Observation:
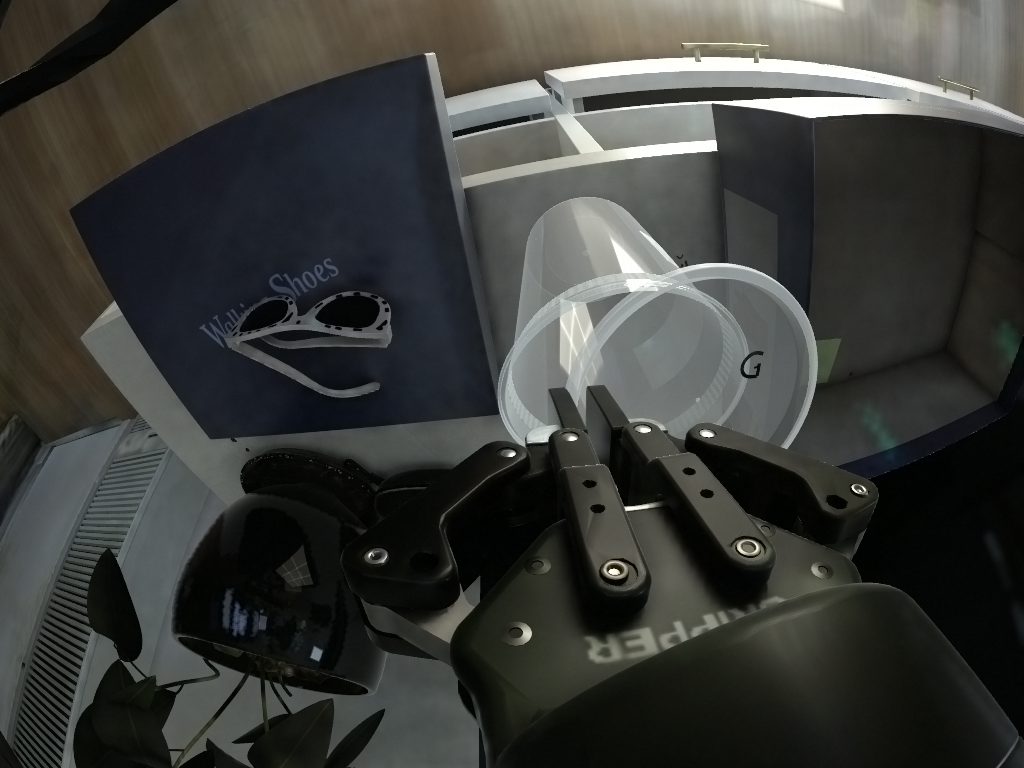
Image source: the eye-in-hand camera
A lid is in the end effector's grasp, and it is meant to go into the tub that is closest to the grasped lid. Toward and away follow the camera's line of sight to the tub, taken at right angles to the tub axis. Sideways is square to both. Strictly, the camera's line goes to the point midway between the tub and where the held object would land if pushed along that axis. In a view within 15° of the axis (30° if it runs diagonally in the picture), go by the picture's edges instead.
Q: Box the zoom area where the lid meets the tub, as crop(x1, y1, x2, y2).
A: crop(270, 70, 870, 670)
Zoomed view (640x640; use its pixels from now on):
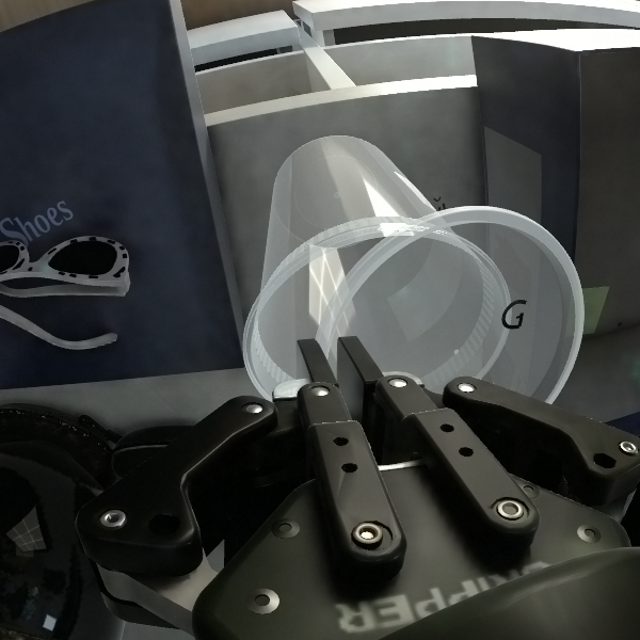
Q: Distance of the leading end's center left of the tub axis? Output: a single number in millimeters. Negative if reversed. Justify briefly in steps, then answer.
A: Leading end at (455, 351), tub at (382, 348)
Gap along the axis ≈ 16.7 mm
Pushed straight in, it lands at (443, 322)
Its miss has a component of 66.3 px right
Scale that way ≈ 2.36 px/mm
Offset = 66.3 / 2.36 = 28.1 mm
So: -28.1
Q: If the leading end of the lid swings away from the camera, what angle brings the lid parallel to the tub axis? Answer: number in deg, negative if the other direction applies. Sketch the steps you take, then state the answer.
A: Leading end at (455, 351)
10 mm back along its center line: (466, 364)
If it were straight, that would be at (463, 369)
The difference has a component of 3.7 px towards the camera
At about 1.64 px/mm, that's 3.7 / 1.64 = 2.3 mm
Its back end leans asin(2.3 / 10) = 13° that way, so its leading end points away from the camera
So: -13
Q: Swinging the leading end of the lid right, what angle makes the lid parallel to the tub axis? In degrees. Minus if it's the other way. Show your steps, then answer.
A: Leading end at (455, 351)
10 mm back along its center line: (466, 364)
If it were straight, that would be at (463, 369)
The difference has a component of 3.9 px right
At about 2.6 px/mm, that's 3.9 / 2.6 = 1.5 mm
Its back end leans asin(1.5 / 10) = 9° that way, so its leading end points left
So: 9
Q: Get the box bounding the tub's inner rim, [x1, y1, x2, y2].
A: [251, 235, 503, 425]
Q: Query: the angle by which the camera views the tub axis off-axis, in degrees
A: 47
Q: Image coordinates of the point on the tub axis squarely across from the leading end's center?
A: (390, 377)
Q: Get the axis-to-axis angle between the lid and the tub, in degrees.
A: 16
